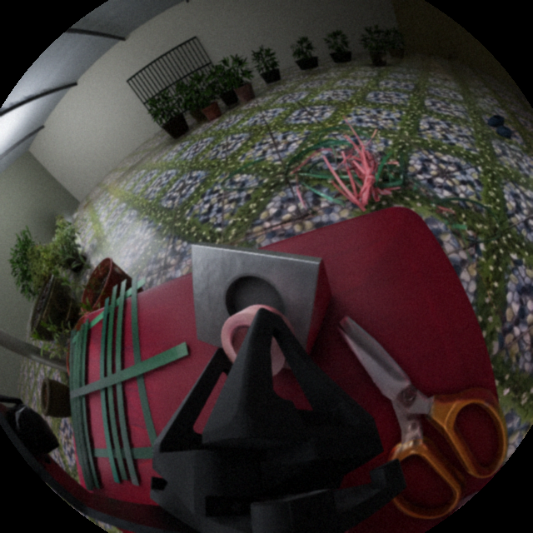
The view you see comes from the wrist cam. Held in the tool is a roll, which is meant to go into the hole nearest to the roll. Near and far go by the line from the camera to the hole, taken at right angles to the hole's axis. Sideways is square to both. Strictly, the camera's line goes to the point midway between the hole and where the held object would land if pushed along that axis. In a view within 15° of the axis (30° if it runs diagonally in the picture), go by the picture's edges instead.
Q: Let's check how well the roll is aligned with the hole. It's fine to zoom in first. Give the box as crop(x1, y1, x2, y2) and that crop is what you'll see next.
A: crop(190, 250, 370, 430)
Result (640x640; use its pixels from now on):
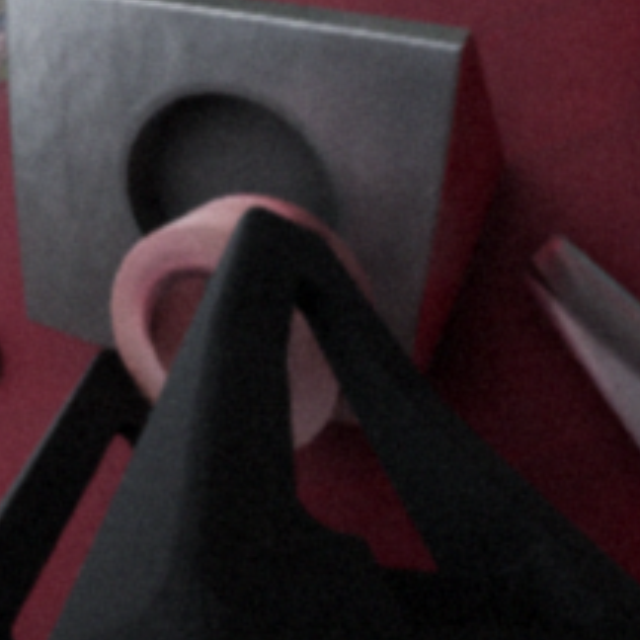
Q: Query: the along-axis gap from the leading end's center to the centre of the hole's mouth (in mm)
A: 13.5
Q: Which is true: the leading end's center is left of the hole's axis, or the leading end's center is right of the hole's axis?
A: right
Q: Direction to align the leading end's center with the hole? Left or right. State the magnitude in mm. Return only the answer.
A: 18.8 mm left
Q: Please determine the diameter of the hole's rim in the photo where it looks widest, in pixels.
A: 230
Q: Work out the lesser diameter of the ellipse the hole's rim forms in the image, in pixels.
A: 188
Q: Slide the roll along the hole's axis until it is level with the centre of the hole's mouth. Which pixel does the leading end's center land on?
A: (289, 273)
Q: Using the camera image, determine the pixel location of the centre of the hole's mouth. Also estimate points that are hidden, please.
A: (226, 203)
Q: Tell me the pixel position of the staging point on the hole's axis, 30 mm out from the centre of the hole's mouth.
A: (153, 274)
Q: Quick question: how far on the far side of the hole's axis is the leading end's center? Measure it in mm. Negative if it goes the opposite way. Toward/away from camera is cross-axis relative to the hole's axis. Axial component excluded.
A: 3.2
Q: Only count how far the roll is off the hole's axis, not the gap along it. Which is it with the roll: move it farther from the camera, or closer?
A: Move it closer to the camera, 3.2 mm.
